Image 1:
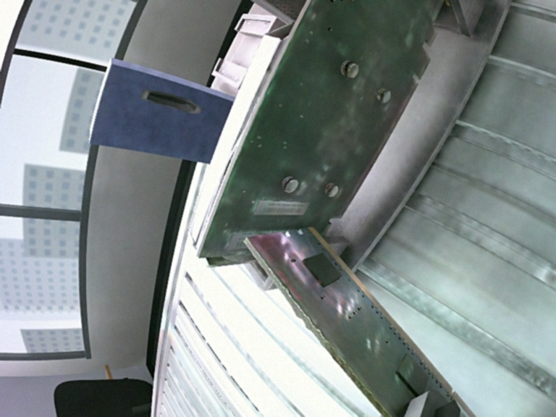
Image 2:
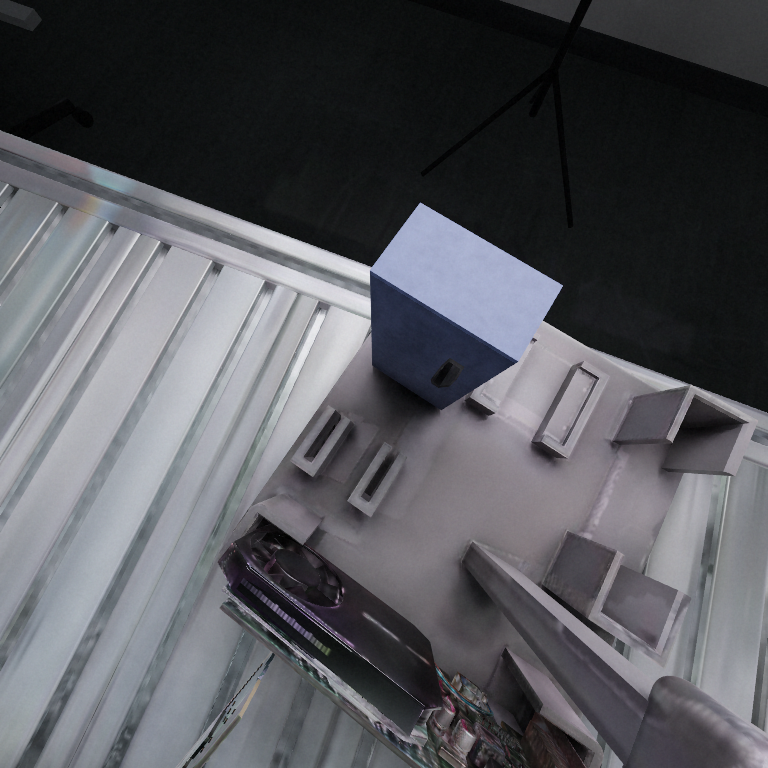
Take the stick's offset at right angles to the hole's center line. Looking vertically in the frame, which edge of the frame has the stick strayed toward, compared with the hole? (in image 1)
The top edge

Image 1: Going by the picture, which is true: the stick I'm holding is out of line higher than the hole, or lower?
higher

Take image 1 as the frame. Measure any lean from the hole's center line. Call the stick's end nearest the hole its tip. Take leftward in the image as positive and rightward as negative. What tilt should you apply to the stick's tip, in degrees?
-4°

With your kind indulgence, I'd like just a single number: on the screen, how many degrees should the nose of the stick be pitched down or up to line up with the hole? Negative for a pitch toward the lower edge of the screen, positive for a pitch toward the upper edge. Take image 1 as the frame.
-10°

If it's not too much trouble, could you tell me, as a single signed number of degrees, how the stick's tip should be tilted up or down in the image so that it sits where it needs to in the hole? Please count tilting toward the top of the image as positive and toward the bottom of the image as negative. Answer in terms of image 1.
-10°

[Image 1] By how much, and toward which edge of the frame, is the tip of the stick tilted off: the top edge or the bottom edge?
10° toward the top edge
